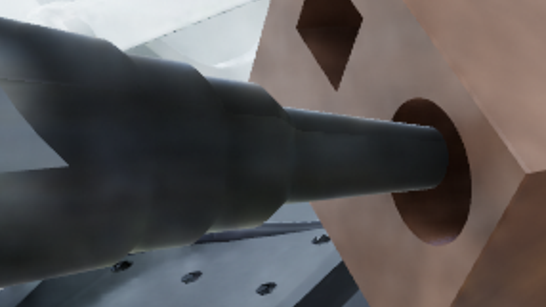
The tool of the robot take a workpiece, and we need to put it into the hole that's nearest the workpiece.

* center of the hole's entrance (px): x=426, y=172
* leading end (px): x=428, y=157
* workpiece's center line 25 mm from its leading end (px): x=284, y=156
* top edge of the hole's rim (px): x=412, y=98
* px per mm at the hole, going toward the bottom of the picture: 5.9
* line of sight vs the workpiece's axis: 53°
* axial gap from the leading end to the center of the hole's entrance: 2.9 mm
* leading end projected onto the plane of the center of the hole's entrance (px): x=443, y=155
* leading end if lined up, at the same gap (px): x=411, y=175
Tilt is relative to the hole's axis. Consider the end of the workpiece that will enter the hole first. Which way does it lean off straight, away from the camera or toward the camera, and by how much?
Away from the camera, 5°
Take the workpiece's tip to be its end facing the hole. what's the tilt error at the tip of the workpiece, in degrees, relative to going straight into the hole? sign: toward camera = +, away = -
-5°
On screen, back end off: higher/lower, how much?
Higher, 8°
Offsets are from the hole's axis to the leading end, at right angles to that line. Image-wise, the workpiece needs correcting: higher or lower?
Lower
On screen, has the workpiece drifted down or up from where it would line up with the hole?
Up
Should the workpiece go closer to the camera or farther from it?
Farther
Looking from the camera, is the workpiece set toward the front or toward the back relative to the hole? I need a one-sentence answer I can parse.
It is set toward the front.
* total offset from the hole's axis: 6.5 mm
